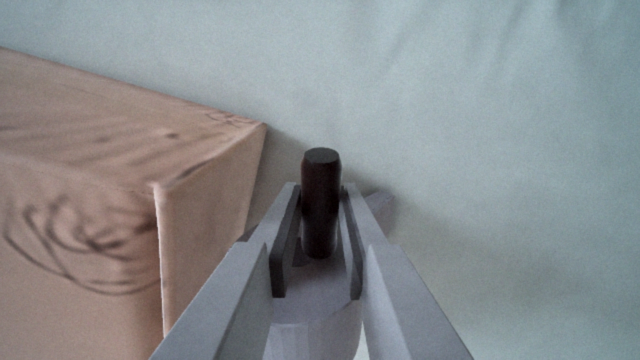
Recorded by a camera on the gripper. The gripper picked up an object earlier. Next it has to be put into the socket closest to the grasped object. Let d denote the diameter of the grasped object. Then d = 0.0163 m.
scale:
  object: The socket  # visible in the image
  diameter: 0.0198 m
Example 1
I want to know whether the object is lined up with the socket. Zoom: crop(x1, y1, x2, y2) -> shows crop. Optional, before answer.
crop(220, 120, 410, 310)
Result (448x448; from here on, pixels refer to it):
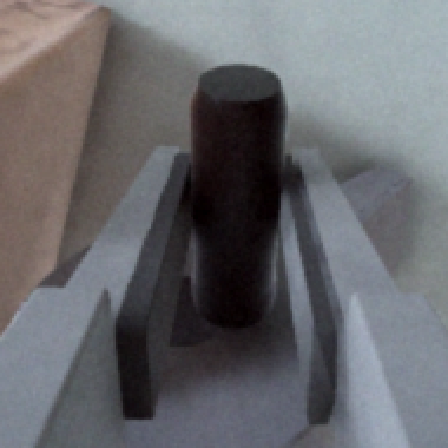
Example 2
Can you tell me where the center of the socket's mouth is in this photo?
(183, 308)
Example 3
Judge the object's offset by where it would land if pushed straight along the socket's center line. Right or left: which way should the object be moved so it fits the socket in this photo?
left
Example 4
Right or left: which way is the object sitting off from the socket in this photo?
right
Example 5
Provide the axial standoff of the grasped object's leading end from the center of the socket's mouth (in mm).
3.9 mm
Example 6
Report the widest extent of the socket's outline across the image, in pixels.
99 px
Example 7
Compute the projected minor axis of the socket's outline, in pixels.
70 px
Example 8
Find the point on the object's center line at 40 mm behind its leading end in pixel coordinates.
(238, 122)
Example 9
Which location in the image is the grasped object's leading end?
(233, 292)
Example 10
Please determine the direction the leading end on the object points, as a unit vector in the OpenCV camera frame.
[-0.02, 0.83, 0.56]
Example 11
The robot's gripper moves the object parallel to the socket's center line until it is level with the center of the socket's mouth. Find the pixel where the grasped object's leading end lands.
(233, 308)
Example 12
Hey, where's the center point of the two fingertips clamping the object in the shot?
(236, 181)
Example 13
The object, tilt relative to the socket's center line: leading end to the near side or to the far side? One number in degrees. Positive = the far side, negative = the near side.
11.3
